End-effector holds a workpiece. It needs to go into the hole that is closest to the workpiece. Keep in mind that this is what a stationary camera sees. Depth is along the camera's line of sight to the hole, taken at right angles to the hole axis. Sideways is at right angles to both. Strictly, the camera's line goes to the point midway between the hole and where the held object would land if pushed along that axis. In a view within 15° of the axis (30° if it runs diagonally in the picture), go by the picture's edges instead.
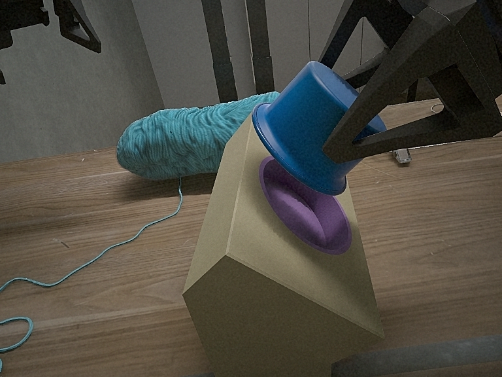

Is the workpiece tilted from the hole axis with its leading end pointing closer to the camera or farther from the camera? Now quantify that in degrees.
1° closer

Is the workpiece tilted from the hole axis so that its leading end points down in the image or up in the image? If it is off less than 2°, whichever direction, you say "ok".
ok

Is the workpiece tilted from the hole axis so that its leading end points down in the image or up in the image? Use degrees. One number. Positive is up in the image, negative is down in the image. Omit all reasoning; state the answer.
0

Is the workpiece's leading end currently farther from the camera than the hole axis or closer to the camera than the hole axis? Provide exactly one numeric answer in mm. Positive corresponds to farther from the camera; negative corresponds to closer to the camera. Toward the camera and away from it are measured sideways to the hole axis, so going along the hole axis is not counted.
-12.5

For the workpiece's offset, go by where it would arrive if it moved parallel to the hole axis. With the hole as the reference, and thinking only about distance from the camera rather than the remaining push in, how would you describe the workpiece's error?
Closer to the camera than the target
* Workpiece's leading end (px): [299, 148]
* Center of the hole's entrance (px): [307, 200]
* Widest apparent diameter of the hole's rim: 113 px
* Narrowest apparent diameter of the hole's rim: 52 px
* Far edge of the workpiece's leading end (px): [316, 137]
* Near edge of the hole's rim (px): [288, 223]
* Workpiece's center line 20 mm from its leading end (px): [320, 127]
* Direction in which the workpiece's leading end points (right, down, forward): [-0.59, 0.61, 0.53]

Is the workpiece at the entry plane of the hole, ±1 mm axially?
No
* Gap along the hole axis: 29.8 mm
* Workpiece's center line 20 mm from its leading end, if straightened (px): [320, 127]
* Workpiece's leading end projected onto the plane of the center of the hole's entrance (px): [272, 175]
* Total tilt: 1°
